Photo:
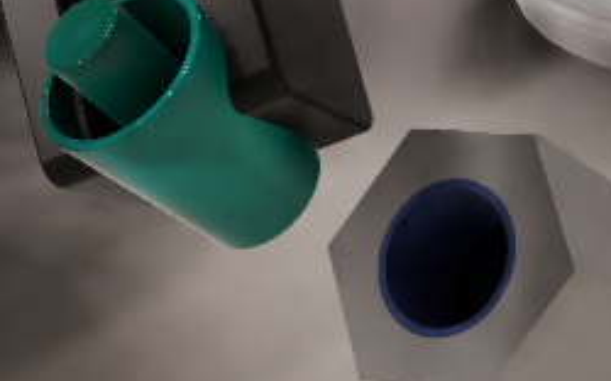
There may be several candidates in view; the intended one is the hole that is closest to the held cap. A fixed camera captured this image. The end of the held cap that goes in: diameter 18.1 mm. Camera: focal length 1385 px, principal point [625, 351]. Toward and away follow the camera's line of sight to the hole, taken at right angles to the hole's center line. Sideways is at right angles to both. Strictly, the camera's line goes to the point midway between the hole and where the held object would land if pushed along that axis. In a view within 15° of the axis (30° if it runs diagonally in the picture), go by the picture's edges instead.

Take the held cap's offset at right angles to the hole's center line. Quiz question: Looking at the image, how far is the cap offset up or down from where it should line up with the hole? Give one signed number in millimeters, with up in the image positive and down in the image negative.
-1.1 mm
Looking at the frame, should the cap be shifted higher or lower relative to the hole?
Higher
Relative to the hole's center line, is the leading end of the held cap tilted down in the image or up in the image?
down
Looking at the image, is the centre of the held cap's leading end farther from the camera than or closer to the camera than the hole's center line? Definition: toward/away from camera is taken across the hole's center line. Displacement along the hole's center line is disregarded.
farther
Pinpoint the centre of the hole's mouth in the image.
[445, 257]
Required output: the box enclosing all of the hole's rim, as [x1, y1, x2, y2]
[385, 187, 507, 328]
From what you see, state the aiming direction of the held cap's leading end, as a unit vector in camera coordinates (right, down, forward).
[0.40, 0.43, 0.81]
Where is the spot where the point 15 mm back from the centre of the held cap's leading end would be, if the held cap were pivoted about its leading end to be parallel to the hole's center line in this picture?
[161, 146]
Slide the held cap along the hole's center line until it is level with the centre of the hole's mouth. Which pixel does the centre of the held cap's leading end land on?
[432, 261]
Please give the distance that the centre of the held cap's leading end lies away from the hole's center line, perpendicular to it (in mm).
1.9
